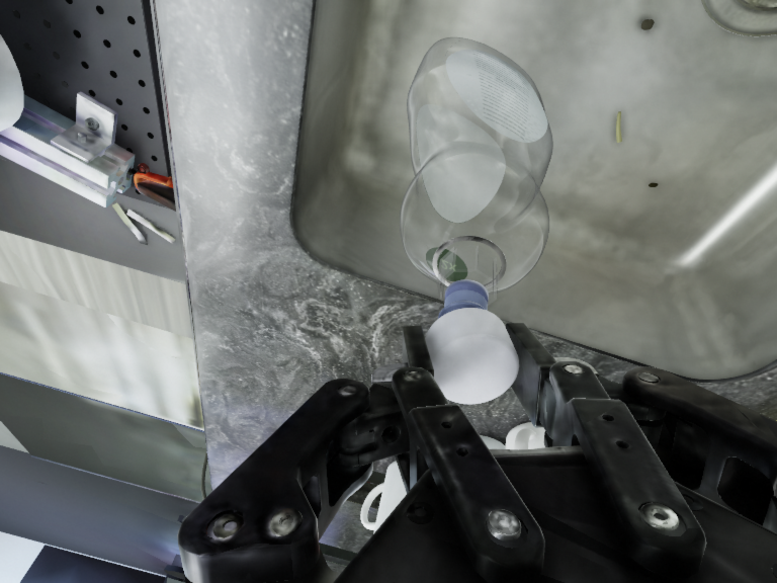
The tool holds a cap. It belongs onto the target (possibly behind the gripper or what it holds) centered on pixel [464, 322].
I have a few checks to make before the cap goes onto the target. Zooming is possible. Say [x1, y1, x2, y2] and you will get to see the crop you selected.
[390, 270, 540, 420]
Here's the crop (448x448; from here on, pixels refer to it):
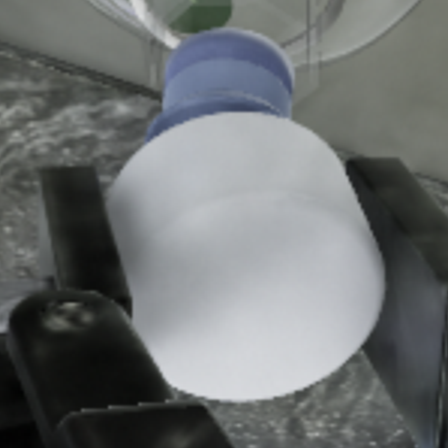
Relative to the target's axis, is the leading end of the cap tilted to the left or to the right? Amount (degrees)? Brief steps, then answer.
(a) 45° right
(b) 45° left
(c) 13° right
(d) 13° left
Leading end at (226, 216)
10 mm back along its center line: (242, 265)
If it were straight, that would be at (222, 279)
The difference has a component of 18.8 px to the right
At about 8.29 px/mm, that's 18.8 / 8.29 = 2.3 mm
Its back end leans asin(2.3 / 10) = 13° that way, so its leading end points to the left
=> d
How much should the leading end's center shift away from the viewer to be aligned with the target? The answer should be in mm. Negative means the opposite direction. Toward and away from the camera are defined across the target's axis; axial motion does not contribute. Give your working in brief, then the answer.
Leading end at (226, 216), target at (223, 156)
Gap along the axis ≈ 6.3 mm
Pushed straight on, it lands at (228, 179)
Its miss has a component of 22.1 px away from the viewer
Scale that way ≈ 5.06 px/mm
Offset = 22.1 / 5.06 = 4.4 mm
=> -4.4
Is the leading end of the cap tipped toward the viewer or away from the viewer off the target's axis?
Away
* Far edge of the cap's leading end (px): (226, 312)
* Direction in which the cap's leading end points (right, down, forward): [-0.04, -0.50, 0.87]
